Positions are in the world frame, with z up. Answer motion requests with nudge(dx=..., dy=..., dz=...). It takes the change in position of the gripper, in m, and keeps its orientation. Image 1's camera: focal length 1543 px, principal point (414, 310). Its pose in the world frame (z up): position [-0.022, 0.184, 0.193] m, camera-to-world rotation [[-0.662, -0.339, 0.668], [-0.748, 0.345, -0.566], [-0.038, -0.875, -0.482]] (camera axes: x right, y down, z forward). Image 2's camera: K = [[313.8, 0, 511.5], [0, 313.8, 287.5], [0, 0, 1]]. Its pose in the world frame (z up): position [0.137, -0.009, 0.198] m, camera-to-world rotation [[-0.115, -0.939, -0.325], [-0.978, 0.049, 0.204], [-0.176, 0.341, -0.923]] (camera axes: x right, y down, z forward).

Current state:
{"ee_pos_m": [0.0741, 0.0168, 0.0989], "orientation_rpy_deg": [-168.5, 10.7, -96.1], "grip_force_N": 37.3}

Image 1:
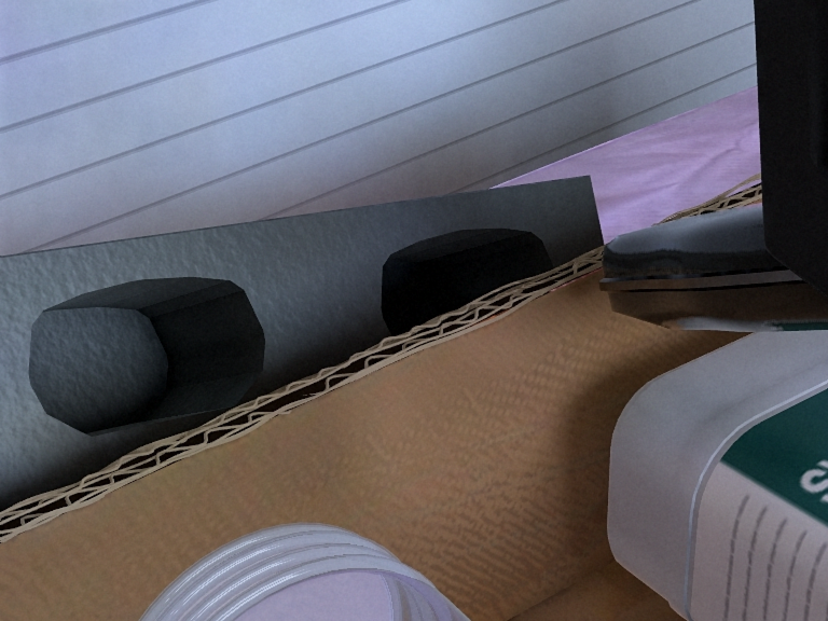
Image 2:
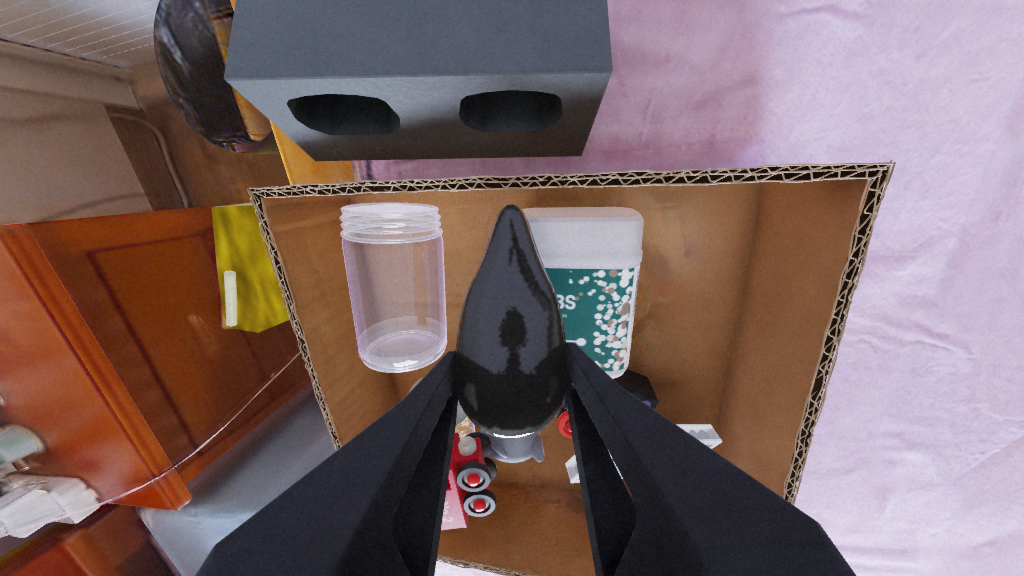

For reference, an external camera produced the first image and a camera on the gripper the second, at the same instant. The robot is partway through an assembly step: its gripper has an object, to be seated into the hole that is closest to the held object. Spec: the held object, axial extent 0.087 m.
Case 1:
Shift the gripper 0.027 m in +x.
nudge(dx=0.0270, dy=0.0000, dz=0.0000)
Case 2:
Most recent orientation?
[-168.5, 10.7, -96.1]
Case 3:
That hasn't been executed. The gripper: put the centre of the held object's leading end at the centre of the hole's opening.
nudge(dx=0.0342, dy=-0.0010, dz=-0.0150)
